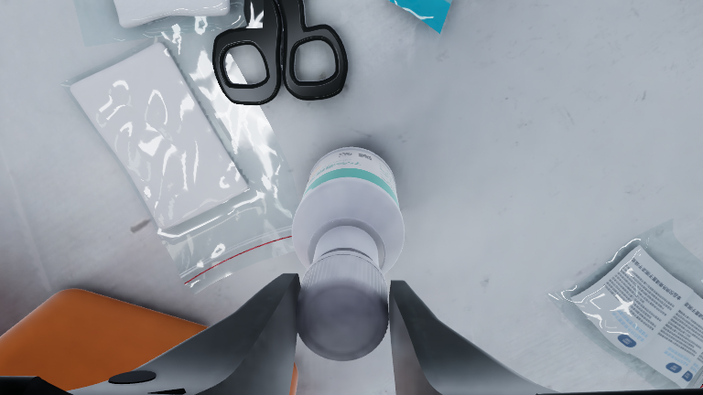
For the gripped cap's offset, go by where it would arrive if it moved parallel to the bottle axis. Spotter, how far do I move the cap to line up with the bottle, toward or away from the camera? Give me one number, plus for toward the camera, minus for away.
+2.6 mm

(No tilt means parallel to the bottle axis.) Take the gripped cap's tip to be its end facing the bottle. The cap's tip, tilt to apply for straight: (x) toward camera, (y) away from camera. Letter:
x

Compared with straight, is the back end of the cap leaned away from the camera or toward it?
Toward the camera

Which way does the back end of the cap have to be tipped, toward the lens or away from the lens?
Away from the lens
